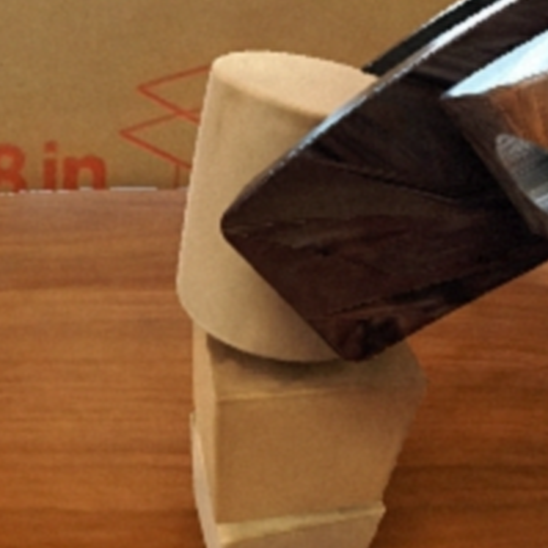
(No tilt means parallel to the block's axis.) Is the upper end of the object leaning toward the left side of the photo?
No
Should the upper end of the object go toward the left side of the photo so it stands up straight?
Yes
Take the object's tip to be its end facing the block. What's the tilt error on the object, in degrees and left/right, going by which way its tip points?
6° left
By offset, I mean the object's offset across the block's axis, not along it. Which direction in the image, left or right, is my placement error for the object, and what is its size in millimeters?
Left, 4 mm
